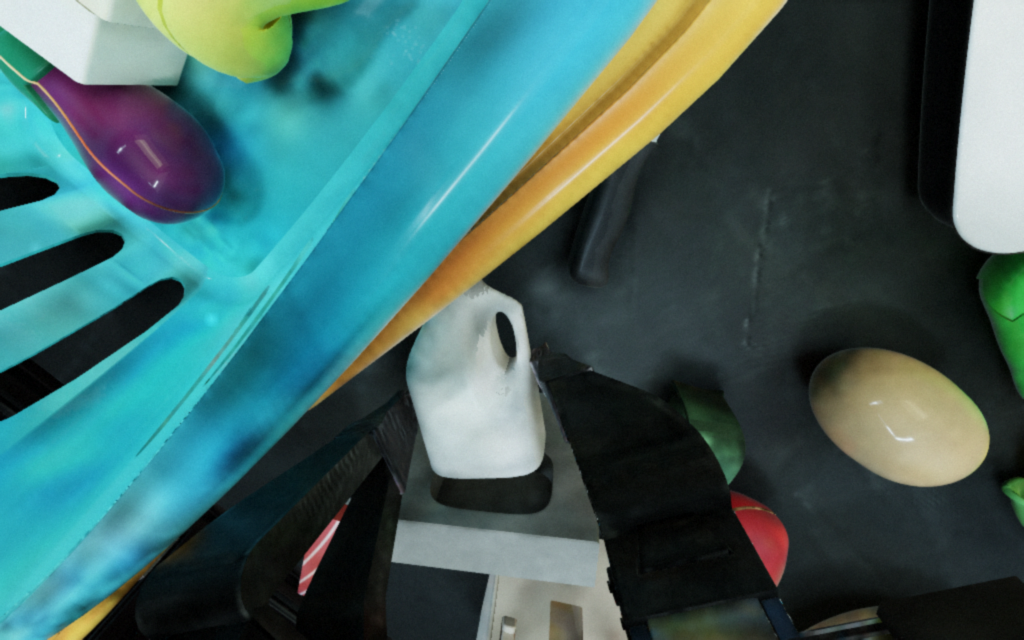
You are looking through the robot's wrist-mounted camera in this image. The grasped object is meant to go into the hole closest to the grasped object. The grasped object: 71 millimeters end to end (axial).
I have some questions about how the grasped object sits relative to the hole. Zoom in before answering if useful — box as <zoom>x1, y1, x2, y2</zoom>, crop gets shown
<zoom>270, 260, 630, 620</zoom>
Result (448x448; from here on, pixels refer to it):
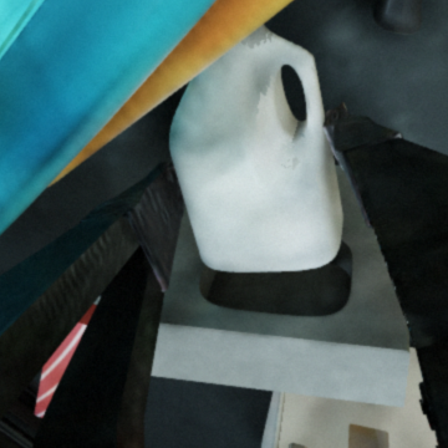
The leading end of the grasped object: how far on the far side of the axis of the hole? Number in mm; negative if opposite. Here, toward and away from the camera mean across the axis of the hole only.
+5.3
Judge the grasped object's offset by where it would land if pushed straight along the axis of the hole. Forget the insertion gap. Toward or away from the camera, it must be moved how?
Toward the camera
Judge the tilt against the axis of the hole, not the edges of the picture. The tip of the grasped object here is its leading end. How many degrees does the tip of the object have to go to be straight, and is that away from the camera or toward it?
5.1°, away from the camera
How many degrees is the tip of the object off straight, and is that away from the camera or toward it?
5.1°, toward the camera
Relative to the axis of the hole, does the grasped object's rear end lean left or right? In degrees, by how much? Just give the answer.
Left, 7.8 deg
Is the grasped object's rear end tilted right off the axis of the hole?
No
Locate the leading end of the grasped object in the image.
[274, 239]
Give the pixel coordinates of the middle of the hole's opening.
[277, 268]
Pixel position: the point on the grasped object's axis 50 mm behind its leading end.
[240, 88]
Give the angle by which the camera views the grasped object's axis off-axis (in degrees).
51.6 deg
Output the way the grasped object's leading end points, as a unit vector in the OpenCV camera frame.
[0.16, 0.91, 0.38]
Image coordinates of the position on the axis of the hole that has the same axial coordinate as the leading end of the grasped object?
[277, 252]
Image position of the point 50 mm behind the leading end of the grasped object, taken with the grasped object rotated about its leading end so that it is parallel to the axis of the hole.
[266, 93]
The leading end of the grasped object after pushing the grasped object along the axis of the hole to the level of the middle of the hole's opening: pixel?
[275, 255]
